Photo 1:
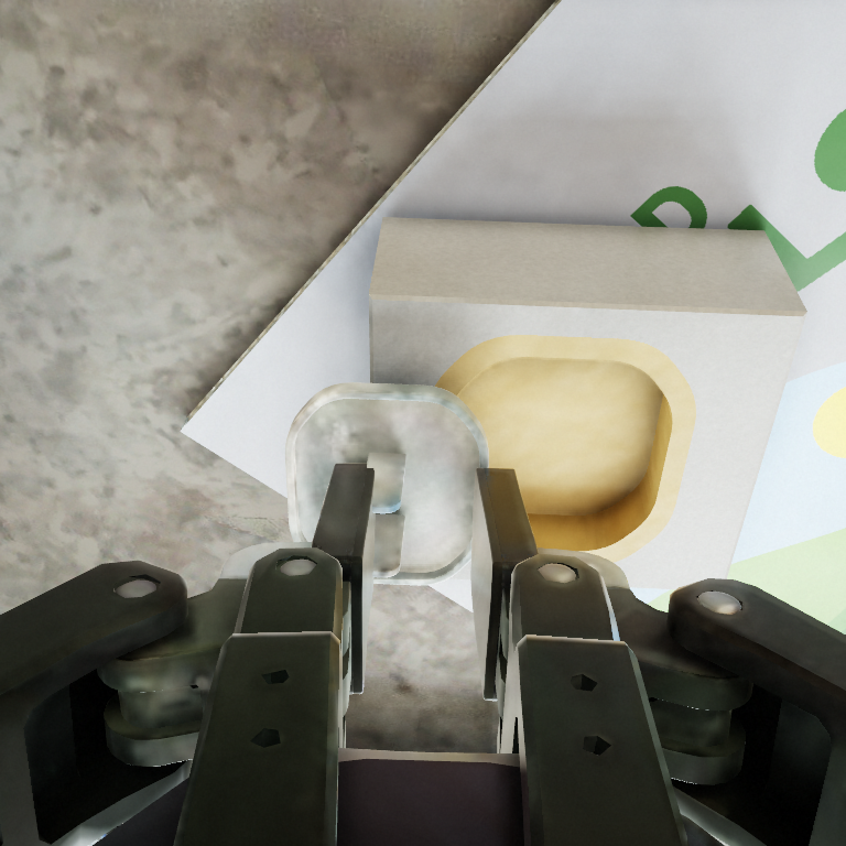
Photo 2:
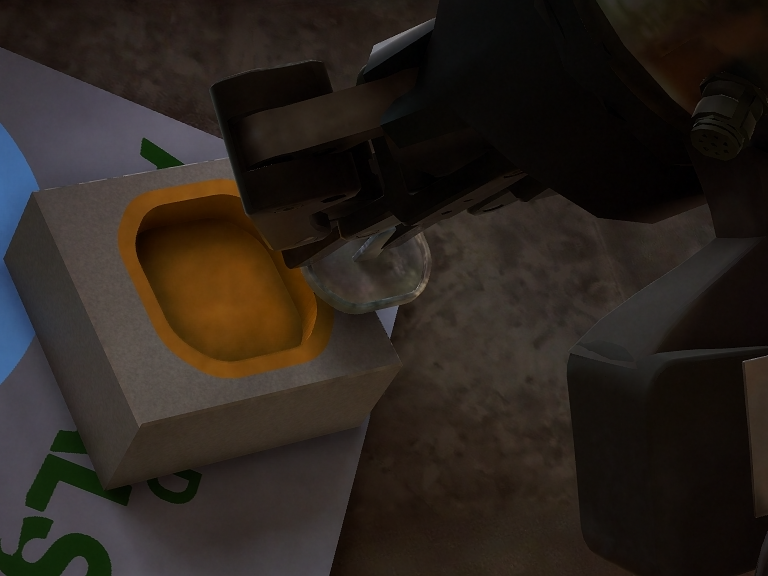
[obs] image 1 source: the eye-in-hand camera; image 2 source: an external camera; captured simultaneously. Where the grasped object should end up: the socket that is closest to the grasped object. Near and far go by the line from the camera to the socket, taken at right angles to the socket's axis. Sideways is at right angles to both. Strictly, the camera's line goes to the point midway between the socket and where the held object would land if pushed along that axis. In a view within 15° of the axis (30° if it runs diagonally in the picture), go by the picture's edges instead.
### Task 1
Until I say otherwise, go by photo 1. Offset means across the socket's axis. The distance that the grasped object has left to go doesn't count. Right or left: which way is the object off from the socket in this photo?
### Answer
It's off to the left.
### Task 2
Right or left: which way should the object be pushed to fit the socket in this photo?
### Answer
It should be pushed to the right.
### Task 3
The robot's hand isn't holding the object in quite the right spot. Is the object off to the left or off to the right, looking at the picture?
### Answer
It's off to the left.
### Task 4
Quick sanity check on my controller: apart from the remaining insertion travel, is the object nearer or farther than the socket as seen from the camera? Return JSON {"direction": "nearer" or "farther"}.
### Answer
{"direction": "nearer"}
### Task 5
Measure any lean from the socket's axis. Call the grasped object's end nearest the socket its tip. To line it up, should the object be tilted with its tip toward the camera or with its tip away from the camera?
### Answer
Tilt it 7.2° with its tip toward the camera.
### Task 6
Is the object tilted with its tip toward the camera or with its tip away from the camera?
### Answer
It's tilted 7.2° with its tip away from the camera.
